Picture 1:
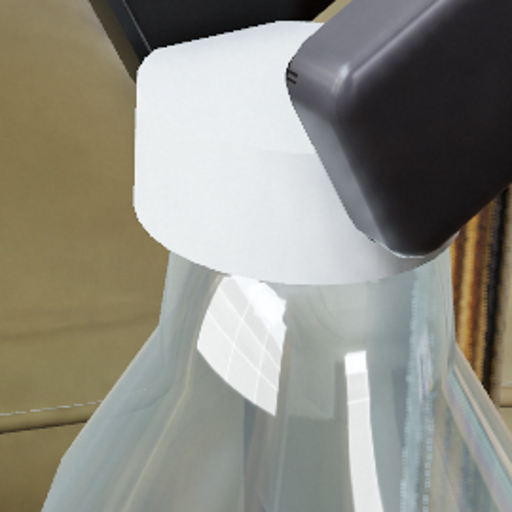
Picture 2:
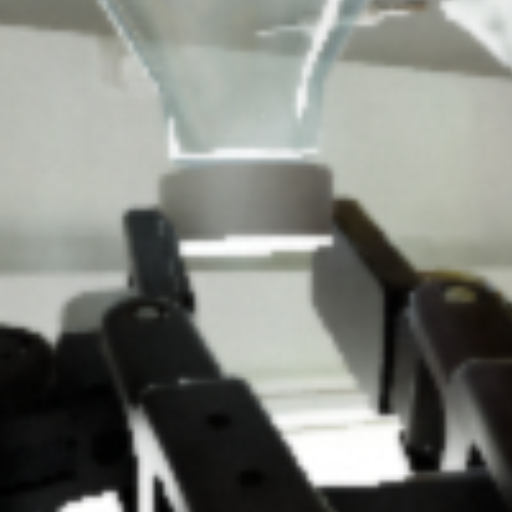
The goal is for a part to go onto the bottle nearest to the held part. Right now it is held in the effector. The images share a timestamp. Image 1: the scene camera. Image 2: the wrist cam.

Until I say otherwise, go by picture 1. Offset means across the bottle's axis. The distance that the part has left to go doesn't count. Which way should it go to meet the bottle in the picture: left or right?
Right
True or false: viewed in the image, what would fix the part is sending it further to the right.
True
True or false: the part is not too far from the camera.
True
